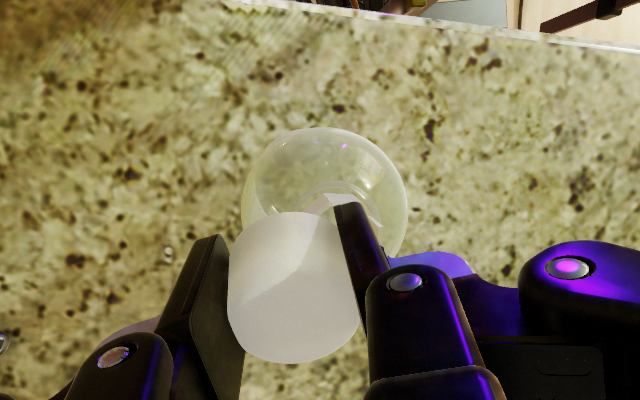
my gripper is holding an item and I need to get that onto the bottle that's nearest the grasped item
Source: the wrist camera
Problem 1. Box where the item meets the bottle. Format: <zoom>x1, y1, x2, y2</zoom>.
<zoom>110, 90, 420, 400</zoom>
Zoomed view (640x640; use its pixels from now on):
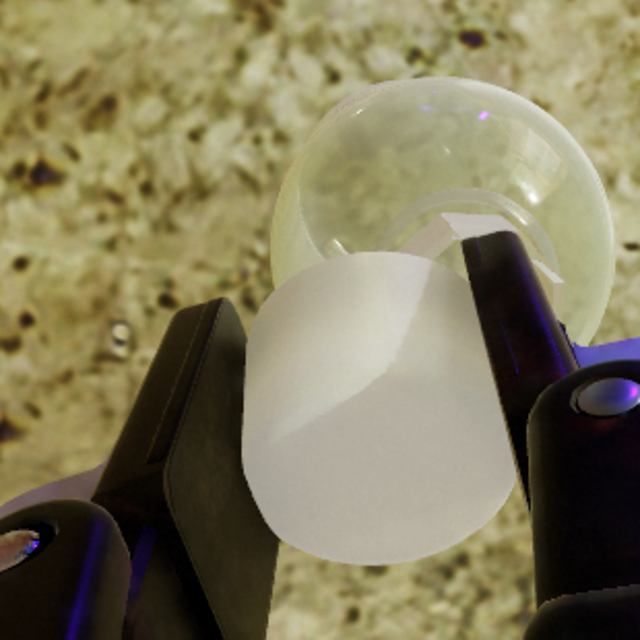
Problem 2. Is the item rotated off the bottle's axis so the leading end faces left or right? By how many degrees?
1° left
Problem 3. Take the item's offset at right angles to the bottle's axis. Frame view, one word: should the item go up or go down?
up
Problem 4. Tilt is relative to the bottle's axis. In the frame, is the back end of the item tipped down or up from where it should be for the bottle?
down
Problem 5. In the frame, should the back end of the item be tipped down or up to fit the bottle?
up
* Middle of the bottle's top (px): [481, 312]
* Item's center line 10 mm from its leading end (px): [378, 415]
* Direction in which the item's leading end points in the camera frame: [-0.10, -0.56, 0.82]
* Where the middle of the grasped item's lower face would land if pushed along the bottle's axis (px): [369, 321]
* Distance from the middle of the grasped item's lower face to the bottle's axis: 14.3 mm
